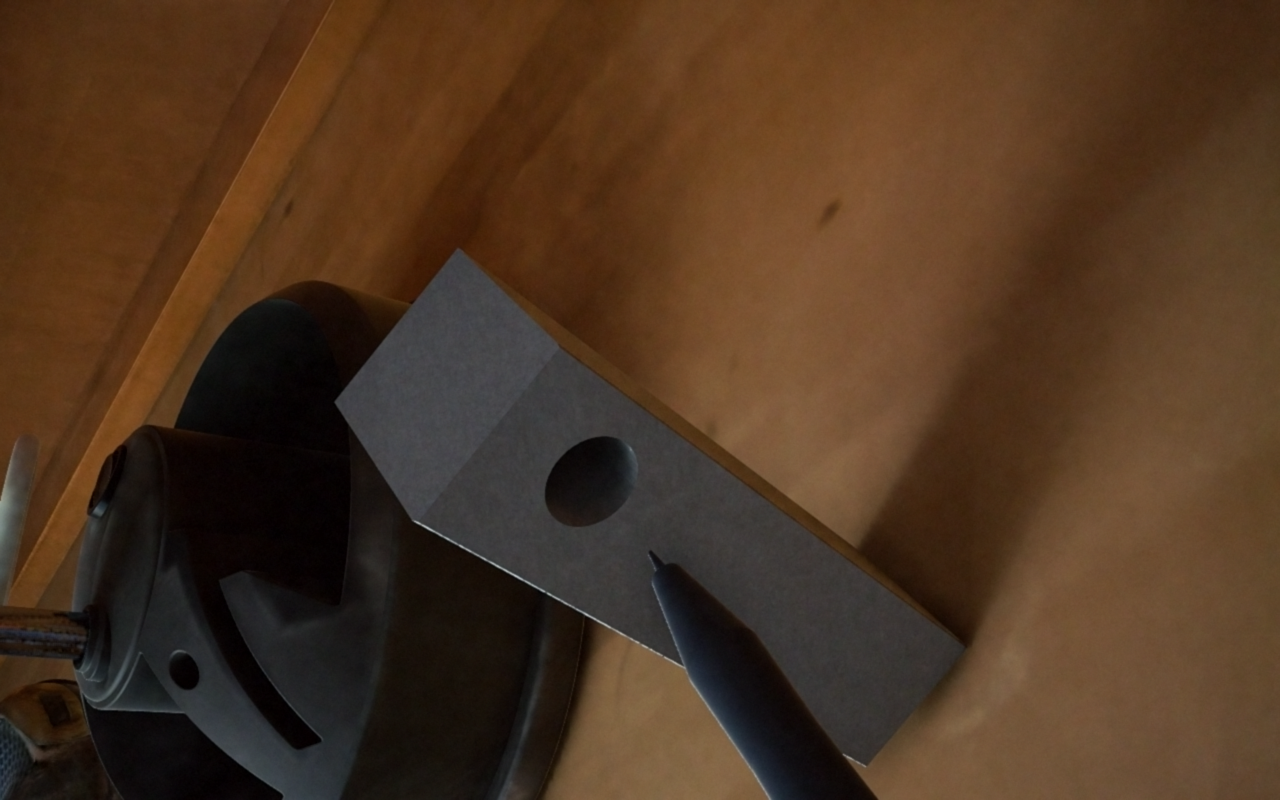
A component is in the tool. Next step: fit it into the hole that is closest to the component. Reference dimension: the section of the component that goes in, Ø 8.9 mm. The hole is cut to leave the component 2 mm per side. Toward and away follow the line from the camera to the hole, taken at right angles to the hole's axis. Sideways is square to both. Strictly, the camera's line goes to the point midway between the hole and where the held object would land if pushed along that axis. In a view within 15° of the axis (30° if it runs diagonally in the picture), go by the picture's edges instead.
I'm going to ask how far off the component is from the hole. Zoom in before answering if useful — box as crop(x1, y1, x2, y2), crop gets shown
crop(420, 340, 800, 720)
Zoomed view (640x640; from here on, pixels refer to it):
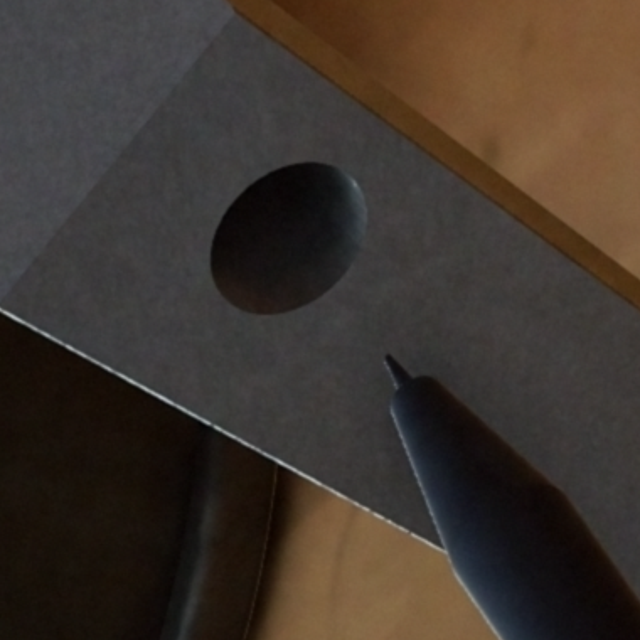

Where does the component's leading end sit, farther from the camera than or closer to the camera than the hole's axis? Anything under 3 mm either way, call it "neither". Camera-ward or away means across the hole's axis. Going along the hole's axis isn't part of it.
farther

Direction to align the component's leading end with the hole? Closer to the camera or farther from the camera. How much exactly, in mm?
5.3 mm closer
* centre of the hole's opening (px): (289, 239)
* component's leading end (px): (386, 356)
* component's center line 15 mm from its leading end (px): (479, 488)
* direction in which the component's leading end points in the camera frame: [-0.41, -0.50, 0.76]
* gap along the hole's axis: 10.5 mm
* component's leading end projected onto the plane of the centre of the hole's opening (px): (320, 282)
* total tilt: 5°
